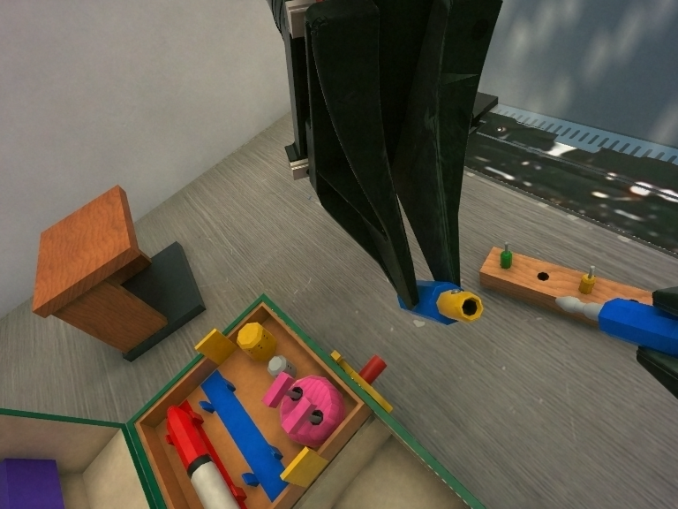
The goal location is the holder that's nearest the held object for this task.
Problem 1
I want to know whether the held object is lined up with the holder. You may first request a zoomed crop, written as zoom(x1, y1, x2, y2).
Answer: zoom(418, 210, 678, 470)
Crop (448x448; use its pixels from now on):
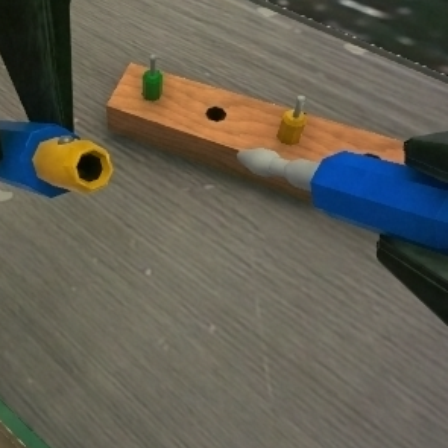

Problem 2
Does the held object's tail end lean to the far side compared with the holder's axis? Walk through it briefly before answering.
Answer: Leading end at (239, 155)
20 mm back along its center line: (356, 189)
If it were straight, that would be at (354, 169)
The difference has a component of 5.8 px to the far side
At about 5.99 px/mm, that's 5.8 / 5.99 = 1.0 mm
Its tail end leans asin(1.0 / 20) = 3° that way, so its leading end points to the near side
Answer: yes

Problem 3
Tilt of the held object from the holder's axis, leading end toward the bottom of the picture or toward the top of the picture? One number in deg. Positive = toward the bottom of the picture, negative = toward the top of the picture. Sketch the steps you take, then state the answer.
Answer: Leading end at (239, 155)
20 mm back along its center line: (356, 189)
If it were straight, that would be at (354, 169)
The difference has a component of 19.1 px toward the bottom of the picture
At about 7.26 px/mm, that's 19.1 / 7.26 = 2.6 mm
Its tail end leans asin(2.6 / 20) = 7° that way, so its leading end points toward the top of the picture
Answer: -7

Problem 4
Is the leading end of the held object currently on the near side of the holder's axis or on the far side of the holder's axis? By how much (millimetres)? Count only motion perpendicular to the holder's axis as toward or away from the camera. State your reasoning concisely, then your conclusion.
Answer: Leading end at (239, 155), holder at (92, 168)
Gap along the axis ≈ 33.2 mm
Pushed straight in, it lands at (121, 140)
Its miss has a component of 25.2 px to the far side
Scale that way ≈ 4.09 px/mm
Offset = 25.2 / 4.09 = 6.2 mm
Answer: 6.2 mm to the far side

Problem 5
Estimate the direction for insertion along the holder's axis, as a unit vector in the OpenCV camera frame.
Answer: [-0.20, 0.03, 0.98]

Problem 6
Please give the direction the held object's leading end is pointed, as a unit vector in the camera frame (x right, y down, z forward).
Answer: [-0.22, -0.11, 0.97]

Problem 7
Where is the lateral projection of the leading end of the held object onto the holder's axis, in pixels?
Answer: (202, 192)
